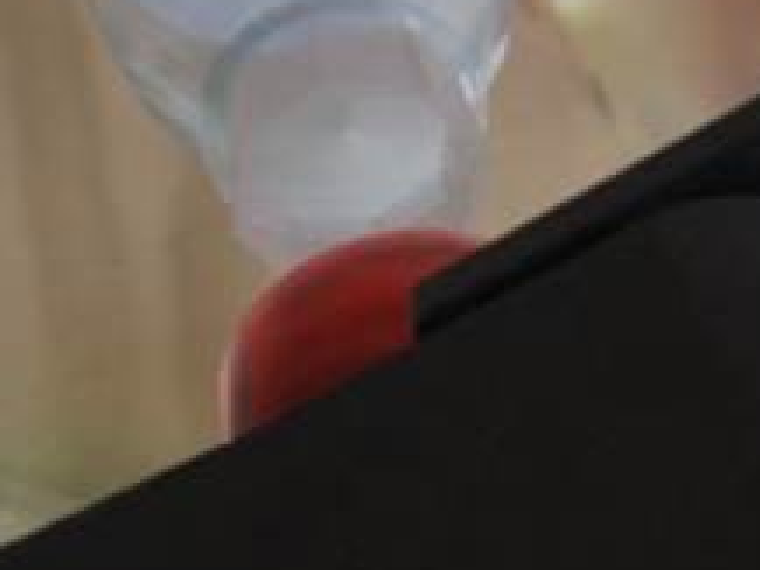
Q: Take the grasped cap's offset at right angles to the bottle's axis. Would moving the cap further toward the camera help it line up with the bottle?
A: Yes

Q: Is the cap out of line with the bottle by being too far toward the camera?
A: No
